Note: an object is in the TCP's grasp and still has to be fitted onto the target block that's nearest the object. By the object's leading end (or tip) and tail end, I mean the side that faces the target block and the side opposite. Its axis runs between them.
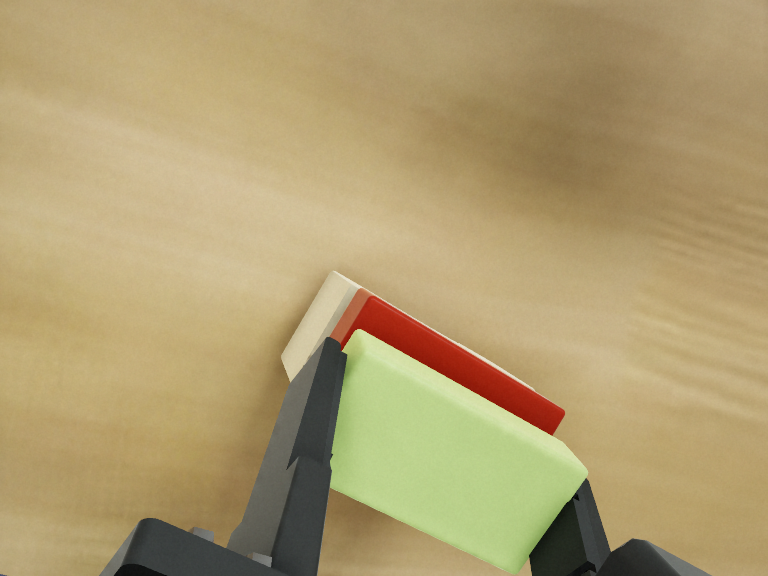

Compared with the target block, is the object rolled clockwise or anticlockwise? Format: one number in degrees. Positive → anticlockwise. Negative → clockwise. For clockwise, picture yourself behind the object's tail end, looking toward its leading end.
1

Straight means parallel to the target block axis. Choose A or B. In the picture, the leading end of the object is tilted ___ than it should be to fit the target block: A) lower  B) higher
B

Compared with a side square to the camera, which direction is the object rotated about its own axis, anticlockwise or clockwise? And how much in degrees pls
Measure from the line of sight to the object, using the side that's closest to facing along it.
32 deg anticlockwise

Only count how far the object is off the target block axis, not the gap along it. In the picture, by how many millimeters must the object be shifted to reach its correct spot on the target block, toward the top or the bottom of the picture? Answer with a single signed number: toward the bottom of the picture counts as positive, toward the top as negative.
-5 mm

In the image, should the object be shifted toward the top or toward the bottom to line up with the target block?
Toward the top

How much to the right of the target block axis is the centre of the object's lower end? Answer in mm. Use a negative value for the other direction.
-4

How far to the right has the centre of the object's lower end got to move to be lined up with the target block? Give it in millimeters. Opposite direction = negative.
4
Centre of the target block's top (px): [443, 409]
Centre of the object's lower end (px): [430, 439]
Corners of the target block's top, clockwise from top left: [371, 293], [570, 412], [507, 515], [302, 407]
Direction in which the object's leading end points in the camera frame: [-0.17, -0.25, 0.95]
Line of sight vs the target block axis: 26 deg
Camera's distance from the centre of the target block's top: 16.9 cm
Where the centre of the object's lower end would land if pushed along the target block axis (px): [425, 432]
